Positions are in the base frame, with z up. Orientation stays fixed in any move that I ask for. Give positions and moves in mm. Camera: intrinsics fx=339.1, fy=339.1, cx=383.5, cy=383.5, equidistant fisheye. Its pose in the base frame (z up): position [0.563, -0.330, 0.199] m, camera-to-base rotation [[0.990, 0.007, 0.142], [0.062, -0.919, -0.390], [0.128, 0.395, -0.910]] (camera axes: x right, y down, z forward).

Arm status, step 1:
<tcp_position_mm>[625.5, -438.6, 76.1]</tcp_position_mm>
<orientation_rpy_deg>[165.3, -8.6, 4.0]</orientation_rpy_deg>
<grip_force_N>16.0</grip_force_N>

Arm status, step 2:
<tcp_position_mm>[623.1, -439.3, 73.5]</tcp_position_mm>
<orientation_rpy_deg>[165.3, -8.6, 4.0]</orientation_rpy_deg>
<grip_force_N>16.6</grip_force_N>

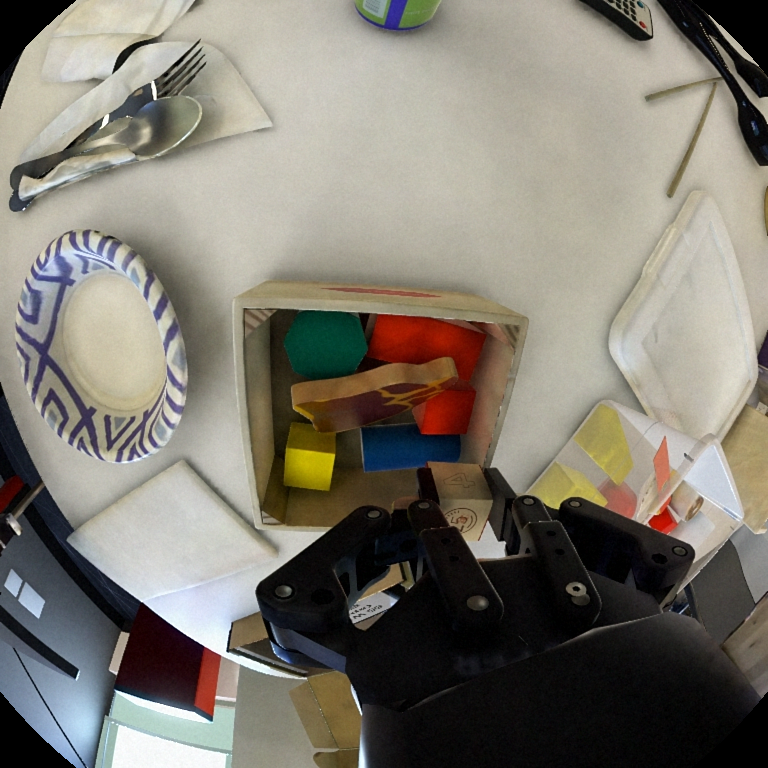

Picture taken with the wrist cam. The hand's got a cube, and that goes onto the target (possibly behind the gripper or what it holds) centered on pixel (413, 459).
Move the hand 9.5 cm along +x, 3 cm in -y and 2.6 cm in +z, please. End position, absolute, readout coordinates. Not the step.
[718.1, -469.3, 99.5]

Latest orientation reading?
[165.3, -8.6, 4.0]
